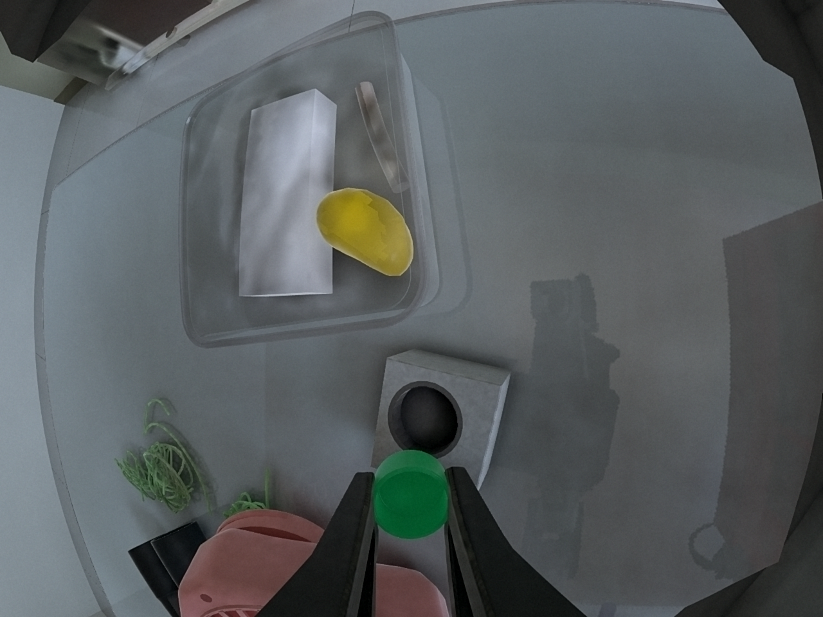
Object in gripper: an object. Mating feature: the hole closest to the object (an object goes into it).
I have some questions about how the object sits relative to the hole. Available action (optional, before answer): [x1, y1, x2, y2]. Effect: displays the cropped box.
[350, 360, 540, 550]
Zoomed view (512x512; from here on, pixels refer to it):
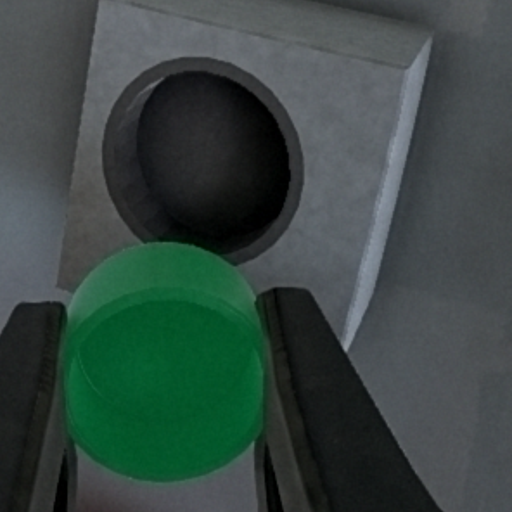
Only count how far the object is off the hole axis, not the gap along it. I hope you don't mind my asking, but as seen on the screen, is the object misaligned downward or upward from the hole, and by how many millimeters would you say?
Downward, 12 mm
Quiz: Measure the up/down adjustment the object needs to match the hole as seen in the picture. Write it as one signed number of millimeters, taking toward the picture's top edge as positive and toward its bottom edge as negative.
+12 mm
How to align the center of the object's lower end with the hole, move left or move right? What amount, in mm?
4 mm left
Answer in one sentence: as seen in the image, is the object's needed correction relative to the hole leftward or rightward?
Its needed correction is leftward.
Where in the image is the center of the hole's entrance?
[199, 165]
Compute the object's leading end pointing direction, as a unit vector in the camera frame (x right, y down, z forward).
[-0.02, 0.00, 1.00]
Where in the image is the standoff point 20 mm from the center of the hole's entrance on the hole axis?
[136, 220]
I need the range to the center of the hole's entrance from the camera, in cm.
12.7 cm
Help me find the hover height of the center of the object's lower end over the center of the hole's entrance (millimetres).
23
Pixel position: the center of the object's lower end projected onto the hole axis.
[124, 230]
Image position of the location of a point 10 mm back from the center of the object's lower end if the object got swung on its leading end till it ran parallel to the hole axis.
[125, 379]
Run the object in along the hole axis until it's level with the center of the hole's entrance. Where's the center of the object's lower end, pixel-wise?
[231, 256]
